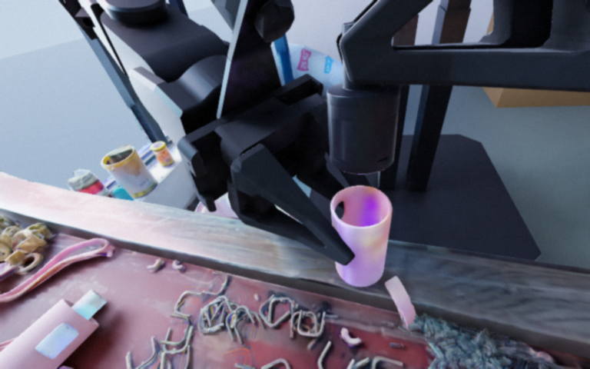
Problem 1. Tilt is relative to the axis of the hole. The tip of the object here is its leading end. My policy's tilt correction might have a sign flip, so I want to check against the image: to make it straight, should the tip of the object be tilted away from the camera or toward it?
The tip should be tilted away from the camera.

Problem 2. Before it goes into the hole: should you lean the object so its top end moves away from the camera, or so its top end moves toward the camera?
toward
